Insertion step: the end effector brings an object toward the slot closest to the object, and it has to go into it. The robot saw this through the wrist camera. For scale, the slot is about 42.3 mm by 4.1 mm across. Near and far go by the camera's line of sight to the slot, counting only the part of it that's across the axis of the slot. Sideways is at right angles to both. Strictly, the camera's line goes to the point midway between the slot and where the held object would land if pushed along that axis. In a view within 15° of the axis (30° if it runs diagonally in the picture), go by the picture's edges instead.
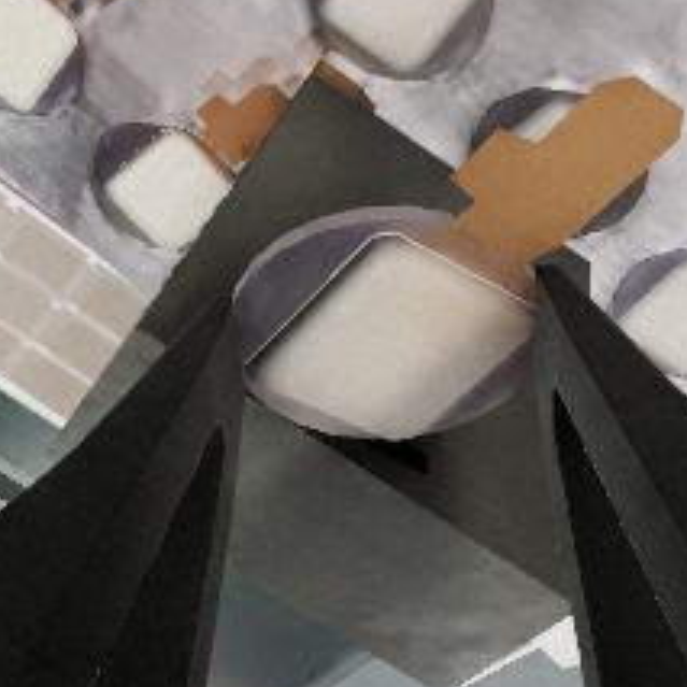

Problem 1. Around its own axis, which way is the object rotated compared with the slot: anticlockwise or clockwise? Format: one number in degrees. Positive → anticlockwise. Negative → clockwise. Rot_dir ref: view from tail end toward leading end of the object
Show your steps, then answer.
Across its leading end, its midline runs from (257, 400) to (347, 434)
Matched to the slot, that would run from (261, 389) to (345, 446)
So it's rolled about 14° anticlockwise
Answer: 14

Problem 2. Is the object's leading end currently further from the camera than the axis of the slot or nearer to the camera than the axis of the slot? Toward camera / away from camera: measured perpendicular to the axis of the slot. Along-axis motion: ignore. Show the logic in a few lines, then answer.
Leading end at (303, 418), slot at (318, 399)
Gap along the axis ≈ 9.2 mm
Pushed straight in, it lands at (273, 449)
Its miss has a component of 67.7 px nearer to the camera
Scale that way ≈ 5.76 px/mm
Offset = 67.7 / 5.76 = 11.8 mm
Answer: Nearer

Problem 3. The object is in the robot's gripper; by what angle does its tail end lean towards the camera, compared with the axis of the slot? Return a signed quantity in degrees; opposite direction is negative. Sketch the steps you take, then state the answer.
If it were straight, the object would be seen about 39° from end-on
It's seen about 42° from end-on
Its tail end leans 42 - 39 = 3° further from the camera, so its leading end points nearer to the camera
Answer: -3
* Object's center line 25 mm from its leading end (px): (407, 317)
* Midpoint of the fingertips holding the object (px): (388, 315)
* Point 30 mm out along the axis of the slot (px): (422, 291)
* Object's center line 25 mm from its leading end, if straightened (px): (398, 319)
